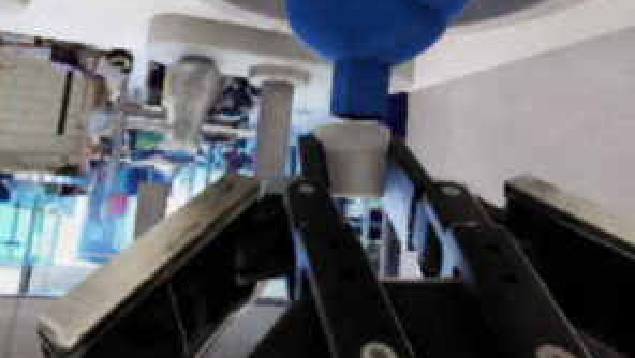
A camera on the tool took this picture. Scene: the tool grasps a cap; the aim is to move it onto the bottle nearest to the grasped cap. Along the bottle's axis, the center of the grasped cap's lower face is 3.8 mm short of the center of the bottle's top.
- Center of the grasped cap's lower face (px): (351, 128)
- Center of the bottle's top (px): (358, 116)
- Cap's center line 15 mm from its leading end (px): (351, 172)
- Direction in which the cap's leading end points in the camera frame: [0.03, -0.98, 0.19]
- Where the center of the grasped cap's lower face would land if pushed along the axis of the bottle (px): (351, 117)
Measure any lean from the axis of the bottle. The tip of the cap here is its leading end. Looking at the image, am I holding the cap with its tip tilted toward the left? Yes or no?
Yes
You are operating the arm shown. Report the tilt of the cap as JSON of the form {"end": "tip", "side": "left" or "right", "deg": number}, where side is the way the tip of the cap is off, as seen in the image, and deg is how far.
{"end": "tip", "side": "left", "deg": 4}
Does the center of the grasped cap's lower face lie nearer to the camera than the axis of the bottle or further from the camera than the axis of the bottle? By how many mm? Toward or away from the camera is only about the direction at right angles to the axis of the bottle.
Hard to tell from this view: probably between 4.0 mm nearer and 17.0 mm further. A closer look or another angle would help.
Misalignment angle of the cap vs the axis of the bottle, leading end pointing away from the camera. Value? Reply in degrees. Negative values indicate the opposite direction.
0
